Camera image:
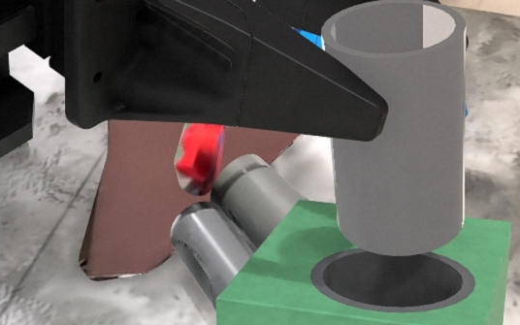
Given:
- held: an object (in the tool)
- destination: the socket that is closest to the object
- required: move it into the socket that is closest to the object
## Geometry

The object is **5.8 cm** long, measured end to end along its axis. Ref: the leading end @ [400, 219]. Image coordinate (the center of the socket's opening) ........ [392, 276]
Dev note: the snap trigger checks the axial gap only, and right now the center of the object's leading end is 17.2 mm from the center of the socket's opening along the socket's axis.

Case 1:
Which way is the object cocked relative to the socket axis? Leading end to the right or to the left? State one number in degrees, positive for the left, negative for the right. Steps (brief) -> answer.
Leading end at [400, 219]
50 mm back along its center line: [393, 56]
If it were straight, that would be at [408, 38]
The difference has a component of 13.4 px to the left
At about 4.0 px/mm, that's 13.4 / 4.0 = 3.4 mm
Its rear end leans asin(3.4 / 50) = 4° that way, so its leading end points to the right
So: -4

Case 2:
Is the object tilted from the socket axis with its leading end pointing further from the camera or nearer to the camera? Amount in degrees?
15 degrees further

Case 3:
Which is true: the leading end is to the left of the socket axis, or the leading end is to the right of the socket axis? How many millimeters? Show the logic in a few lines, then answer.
Leading end at [400, 219], socket at [392, 276]
Gap along the axis ≈ 17.2 mm
Pushed straight in, it lands at [397, 275]
Its miss has a component of 5.4 px to the right
Scale that way ≈ 3.56 px/mm
Offset = 5.4 / 3.56 = 1.5 mm
So: 1.5 mm right
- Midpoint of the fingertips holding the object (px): [427, 88]
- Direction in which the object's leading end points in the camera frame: [0.10, 0.79, 0.60]
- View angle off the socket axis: 65 degrees
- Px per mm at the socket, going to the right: 3.6
